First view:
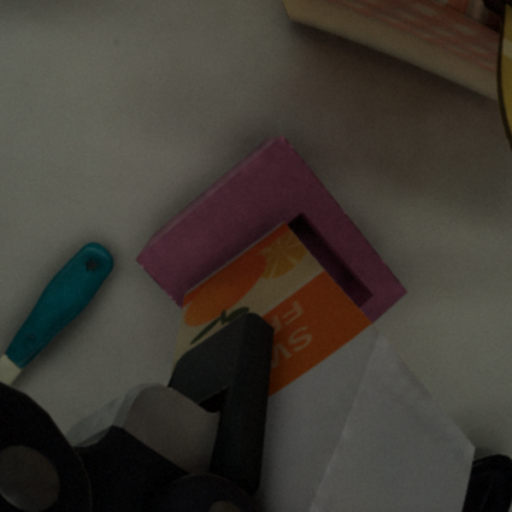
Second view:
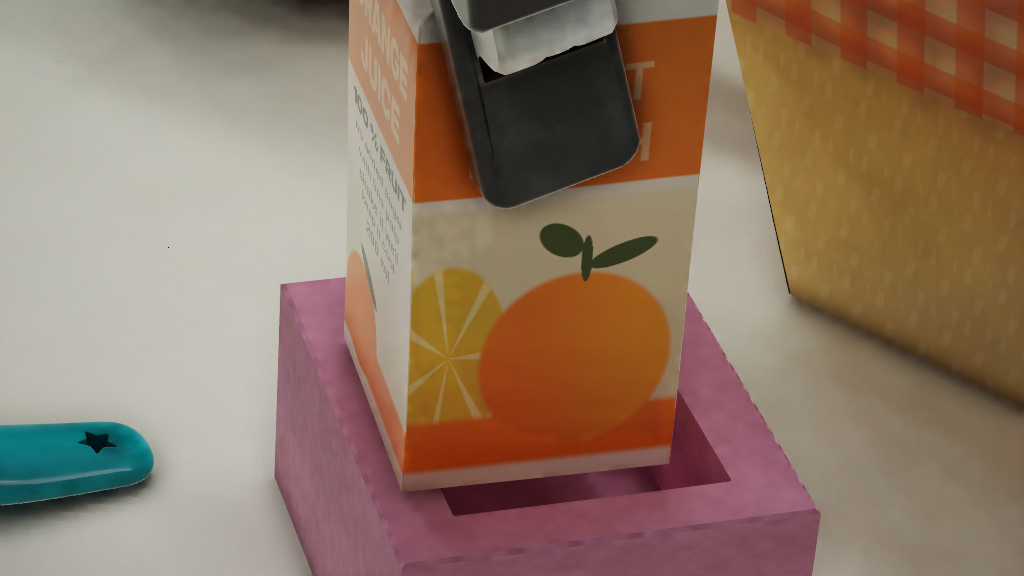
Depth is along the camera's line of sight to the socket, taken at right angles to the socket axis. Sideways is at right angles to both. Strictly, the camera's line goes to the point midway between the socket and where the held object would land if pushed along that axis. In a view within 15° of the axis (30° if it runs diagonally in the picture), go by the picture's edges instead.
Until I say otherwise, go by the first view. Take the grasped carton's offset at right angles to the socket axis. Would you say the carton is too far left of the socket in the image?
Yes

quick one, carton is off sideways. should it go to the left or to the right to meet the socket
to the right

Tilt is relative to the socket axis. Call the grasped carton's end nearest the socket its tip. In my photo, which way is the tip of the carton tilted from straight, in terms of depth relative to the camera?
Toward the camera

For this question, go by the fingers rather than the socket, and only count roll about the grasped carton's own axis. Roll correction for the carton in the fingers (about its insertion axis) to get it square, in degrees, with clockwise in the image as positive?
-6°

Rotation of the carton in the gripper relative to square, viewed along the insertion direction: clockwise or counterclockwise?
Clockwise

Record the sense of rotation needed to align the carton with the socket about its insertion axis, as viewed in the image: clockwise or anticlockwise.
anticlockwise

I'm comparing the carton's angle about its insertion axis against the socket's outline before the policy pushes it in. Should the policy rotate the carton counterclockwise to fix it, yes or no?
Yes.
